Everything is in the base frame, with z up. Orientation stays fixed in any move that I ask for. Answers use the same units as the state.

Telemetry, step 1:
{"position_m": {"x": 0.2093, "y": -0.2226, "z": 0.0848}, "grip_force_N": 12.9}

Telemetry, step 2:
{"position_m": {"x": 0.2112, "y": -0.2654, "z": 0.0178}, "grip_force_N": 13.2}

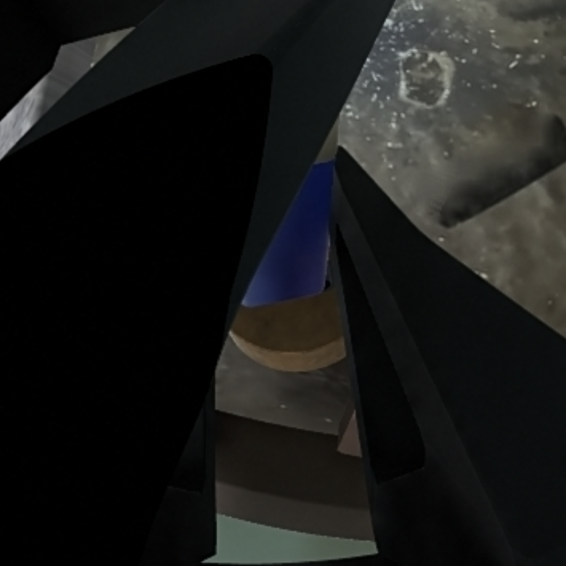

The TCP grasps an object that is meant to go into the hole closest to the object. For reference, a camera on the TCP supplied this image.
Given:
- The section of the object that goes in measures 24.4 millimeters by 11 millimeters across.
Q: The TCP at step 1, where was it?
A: {"x": 0.2093, "y": -0.2226, "z": 0.0848}
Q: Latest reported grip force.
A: 13.2 N
